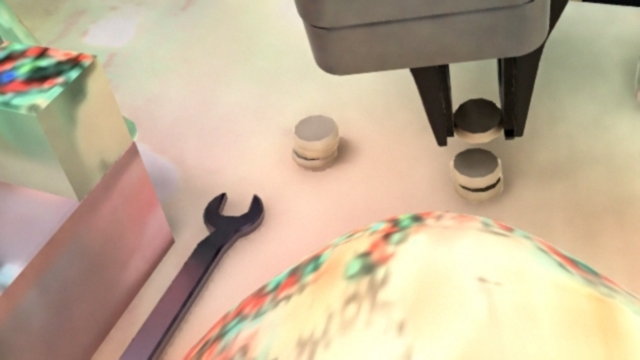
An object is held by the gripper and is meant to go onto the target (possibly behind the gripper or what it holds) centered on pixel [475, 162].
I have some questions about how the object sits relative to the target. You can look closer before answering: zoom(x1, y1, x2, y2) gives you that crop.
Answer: zoom(390, 70, 530, 210)
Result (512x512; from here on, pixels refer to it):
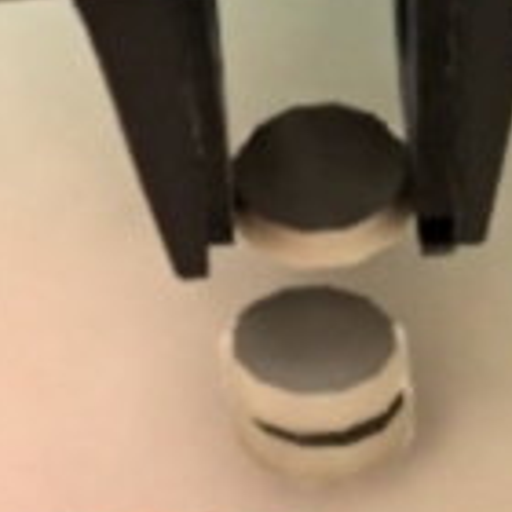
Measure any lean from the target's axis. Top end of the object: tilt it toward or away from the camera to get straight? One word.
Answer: away
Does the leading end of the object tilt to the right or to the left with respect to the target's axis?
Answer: Right
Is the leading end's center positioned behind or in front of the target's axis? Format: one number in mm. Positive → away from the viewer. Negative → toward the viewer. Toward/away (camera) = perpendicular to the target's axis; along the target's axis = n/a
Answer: 3.9
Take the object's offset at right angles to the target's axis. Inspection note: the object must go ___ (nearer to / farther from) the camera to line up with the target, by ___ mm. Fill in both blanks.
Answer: Nearer to, 3.9 mm
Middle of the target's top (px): (313, 339)
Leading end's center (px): (321, 200)
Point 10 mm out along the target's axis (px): (314, 252)
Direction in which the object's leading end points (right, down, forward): [0.21, 0.57, 0.79]
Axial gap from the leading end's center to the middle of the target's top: 12.5 mm
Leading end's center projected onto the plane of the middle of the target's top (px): (320, 309)
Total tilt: 12 deg
